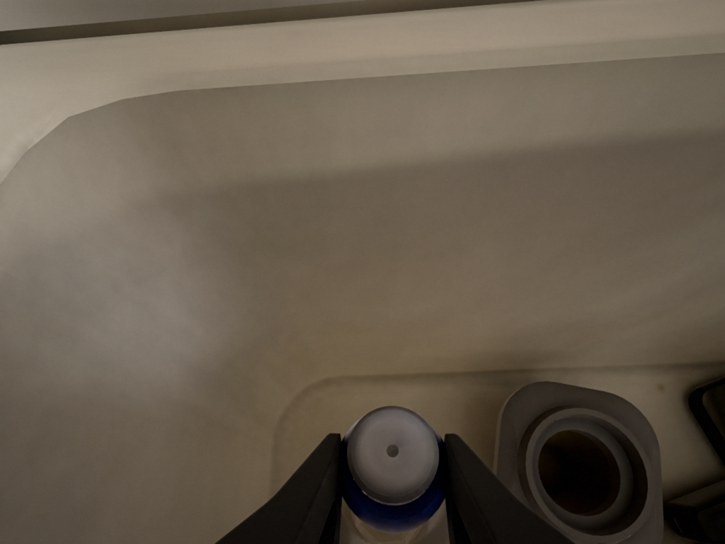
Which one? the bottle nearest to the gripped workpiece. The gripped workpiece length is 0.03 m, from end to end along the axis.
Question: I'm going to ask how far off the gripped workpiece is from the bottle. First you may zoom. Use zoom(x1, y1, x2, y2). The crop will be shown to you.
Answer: zoom(280, 284, 540, 544)
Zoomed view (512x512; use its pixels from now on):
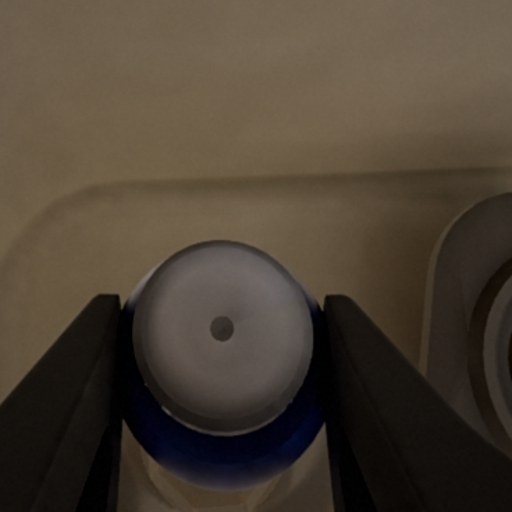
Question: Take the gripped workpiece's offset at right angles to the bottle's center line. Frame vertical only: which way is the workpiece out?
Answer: Toward the top
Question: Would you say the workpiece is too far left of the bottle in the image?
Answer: No
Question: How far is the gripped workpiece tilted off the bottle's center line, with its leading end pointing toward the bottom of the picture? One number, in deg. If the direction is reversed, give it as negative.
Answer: 10
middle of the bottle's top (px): (212, 441)
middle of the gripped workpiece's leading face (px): (222, 374)
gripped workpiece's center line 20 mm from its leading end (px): (222, 346)
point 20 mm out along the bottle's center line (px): (211, 456)
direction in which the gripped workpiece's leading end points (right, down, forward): [0.06, 0.53, 0.84]
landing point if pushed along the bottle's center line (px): (222, 369)
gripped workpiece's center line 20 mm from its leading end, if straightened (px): (222, 379)
